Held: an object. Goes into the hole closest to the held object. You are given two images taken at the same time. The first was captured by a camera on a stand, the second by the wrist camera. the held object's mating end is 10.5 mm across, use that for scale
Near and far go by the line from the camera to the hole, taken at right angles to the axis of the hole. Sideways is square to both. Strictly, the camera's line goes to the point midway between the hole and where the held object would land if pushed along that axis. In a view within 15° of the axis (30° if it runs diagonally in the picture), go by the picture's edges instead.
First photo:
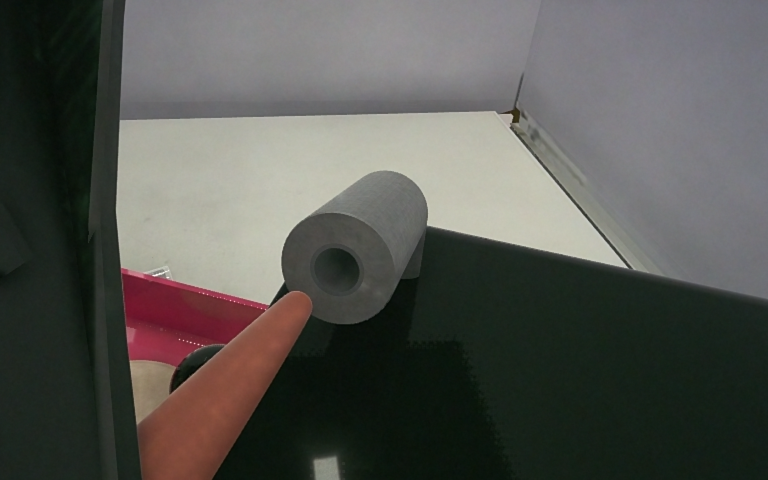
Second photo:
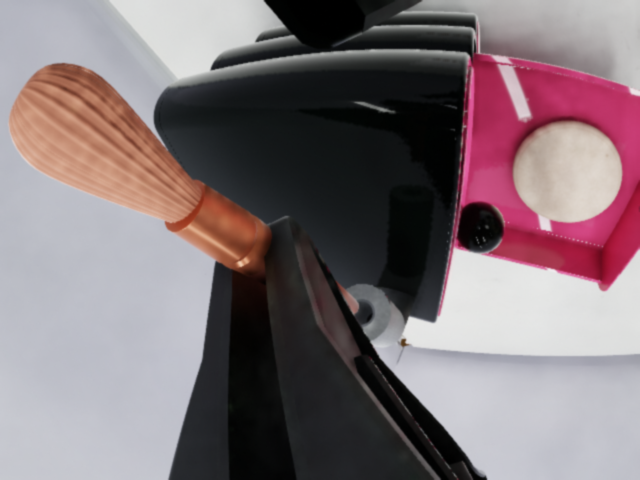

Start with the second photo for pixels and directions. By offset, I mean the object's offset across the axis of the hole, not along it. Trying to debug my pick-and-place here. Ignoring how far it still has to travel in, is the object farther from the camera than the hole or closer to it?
Closer
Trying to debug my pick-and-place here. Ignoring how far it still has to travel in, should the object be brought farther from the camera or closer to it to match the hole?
Farther
